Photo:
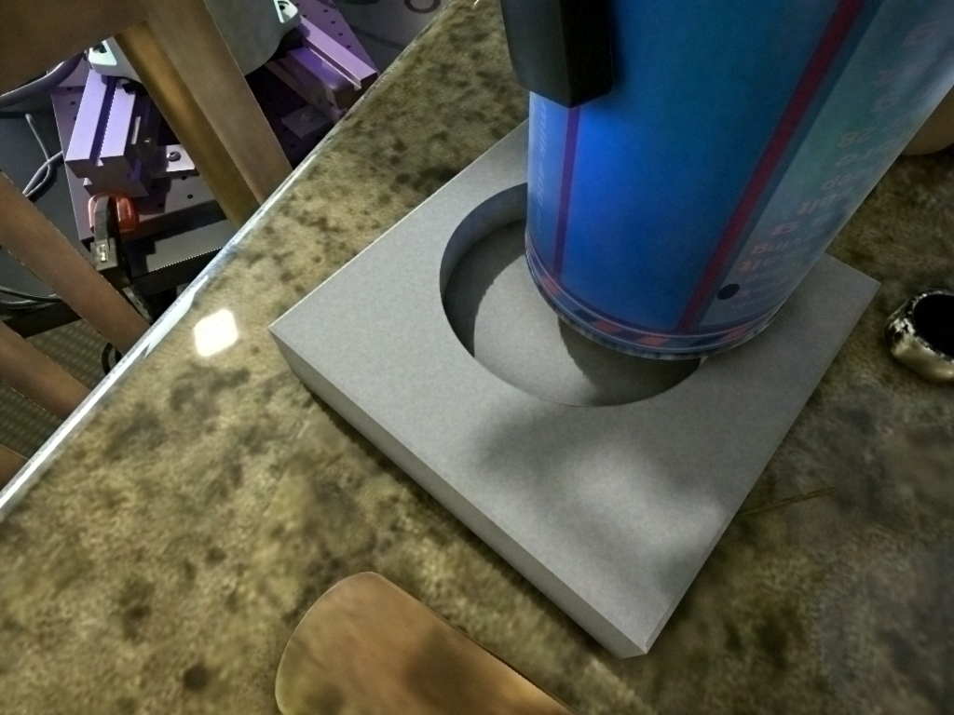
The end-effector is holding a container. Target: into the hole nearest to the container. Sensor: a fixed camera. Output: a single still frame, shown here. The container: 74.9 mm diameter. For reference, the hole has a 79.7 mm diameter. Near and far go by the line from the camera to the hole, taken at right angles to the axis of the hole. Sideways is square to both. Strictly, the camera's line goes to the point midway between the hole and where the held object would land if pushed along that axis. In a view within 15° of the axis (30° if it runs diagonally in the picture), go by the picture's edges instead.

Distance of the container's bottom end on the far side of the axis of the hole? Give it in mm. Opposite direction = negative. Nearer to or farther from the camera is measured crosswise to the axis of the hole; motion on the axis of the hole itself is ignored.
17.2

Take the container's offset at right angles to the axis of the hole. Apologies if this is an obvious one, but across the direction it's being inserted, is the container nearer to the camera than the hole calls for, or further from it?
further

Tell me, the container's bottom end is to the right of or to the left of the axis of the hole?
right

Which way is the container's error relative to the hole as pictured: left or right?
Right

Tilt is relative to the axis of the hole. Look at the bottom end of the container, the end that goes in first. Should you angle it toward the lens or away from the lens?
toward
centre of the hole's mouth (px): [581, 277]
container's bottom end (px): [656, 242]
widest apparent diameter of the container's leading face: 273 px
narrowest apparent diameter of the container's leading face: 211 px
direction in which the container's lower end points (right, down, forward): [0.06, 0.45, 0.89]
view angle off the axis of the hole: 39.0°
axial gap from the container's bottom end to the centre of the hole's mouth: 3.5 mm
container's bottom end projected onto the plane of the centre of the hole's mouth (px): [653, 250]
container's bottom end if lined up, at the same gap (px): [583, 269]
